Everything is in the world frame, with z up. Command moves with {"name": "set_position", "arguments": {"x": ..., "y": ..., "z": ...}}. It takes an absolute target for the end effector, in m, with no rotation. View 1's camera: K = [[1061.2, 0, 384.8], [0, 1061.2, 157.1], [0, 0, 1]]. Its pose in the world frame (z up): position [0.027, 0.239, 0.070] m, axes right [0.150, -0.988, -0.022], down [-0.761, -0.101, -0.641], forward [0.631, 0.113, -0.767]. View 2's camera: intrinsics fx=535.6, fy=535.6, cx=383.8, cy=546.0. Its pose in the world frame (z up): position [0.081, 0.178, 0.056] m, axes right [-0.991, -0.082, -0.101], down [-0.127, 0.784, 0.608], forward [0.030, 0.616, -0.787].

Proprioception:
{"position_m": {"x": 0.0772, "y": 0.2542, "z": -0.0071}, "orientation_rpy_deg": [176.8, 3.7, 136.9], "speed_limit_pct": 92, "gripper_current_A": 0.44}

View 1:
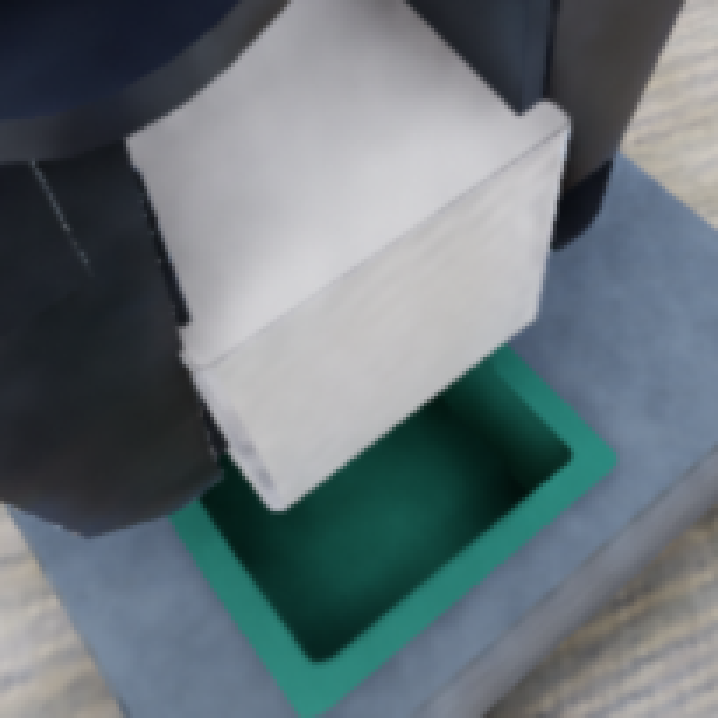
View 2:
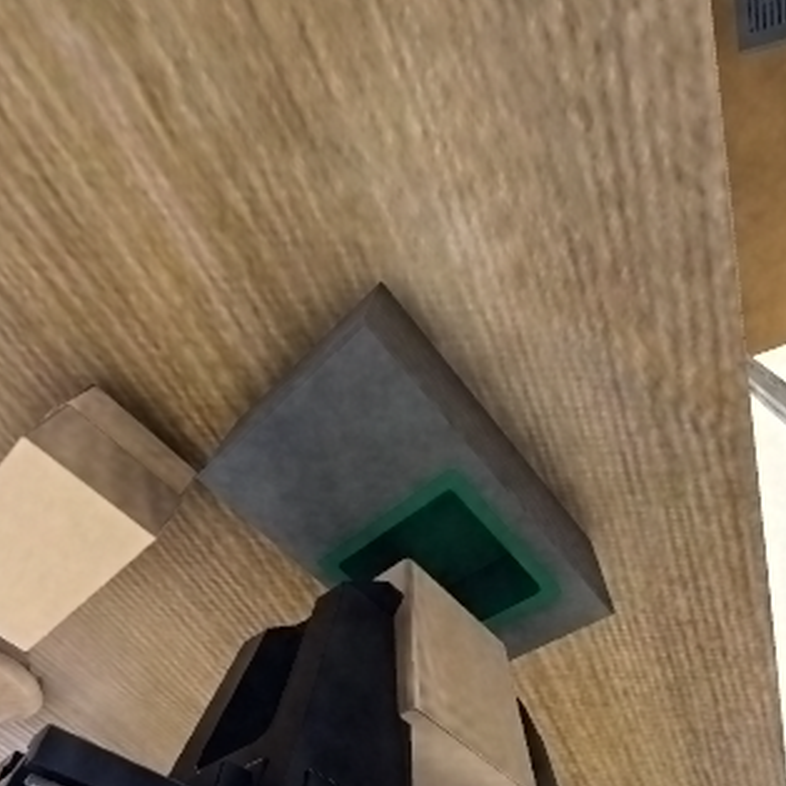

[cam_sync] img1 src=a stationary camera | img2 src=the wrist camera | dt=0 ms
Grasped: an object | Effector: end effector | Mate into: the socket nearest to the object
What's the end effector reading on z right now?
-0.0071 m
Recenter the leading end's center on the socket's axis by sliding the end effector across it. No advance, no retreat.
{"name": "set_position", "arguments": {"x": 0.0706, "y": 0.2501, "z": -0.0071}}
